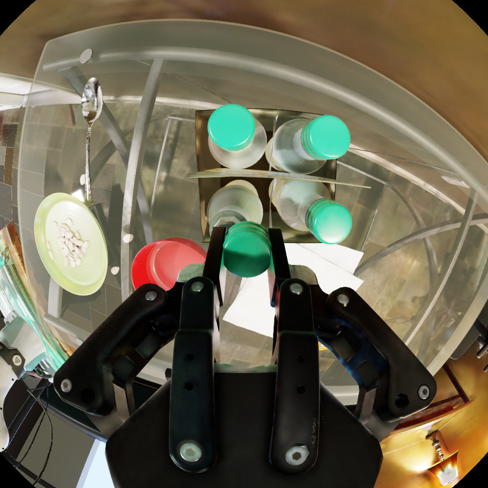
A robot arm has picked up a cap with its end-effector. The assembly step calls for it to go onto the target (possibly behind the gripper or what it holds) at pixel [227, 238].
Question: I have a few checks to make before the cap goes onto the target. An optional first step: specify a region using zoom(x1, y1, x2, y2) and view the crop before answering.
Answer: zoom(190, 190, 320, 320)
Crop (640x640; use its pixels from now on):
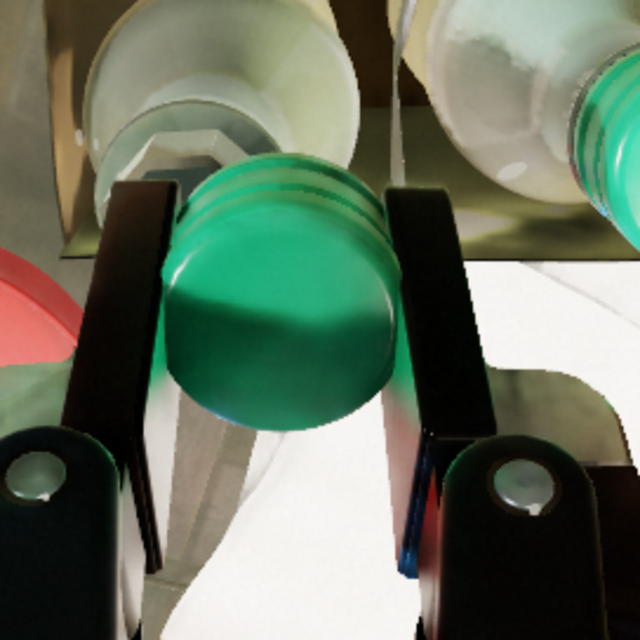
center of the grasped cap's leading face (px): [283, 260]
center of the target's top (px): [182, 236]
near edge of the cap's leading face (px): [301, 151]
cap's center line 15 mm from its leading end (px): [281, 322]
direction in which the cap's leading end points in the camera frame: [0.03, -0.40, 0.91]
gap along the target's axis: 7.0 mm
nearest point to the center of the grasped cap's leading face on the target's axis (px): [177, 256]
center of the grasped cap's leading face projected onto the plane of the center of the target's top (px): [283, 240]
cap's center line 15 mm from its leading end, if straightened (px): [283, 313]
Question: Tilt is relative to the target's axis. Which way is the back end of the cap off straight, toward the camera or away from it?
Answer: Away from the camera, by 3.7°.
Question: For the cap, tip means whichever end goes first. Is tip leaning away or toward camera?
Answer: toward
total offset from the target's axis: 11.7 mm
